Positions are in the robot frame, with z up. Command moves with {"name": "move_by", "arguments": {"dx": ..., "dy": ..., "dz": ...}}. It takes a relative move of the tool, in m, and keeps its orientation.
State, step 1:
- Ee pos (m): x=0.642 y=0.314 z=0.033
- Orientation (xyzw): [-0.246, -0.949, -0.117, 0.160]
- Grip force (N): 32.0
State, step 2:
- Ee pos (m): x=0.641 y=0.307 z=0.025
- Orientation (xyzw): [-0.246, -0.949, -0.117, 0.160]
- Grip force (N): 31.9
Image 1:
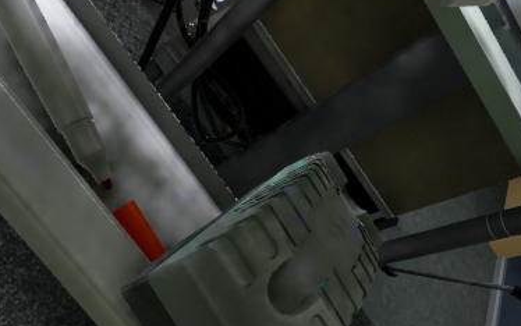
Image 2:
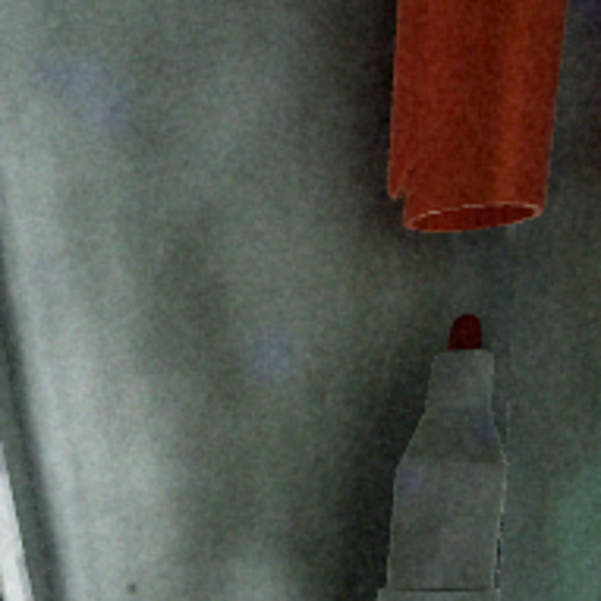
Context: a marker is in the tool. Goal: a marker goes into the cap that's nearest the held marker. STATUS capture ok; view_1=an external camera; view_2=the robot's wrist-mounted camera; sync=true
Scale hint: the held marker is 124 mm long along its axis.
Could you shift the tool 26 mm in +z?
{"name": "move_by", "arguments": {"dx": 0.000, "dy": 0.000, "dz": 0.026}}

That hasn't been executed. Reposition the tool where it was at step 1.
{"name": "move_by", "arguments": {"dx": 0.001, "dy": 0.007, "dz": 0.008}}
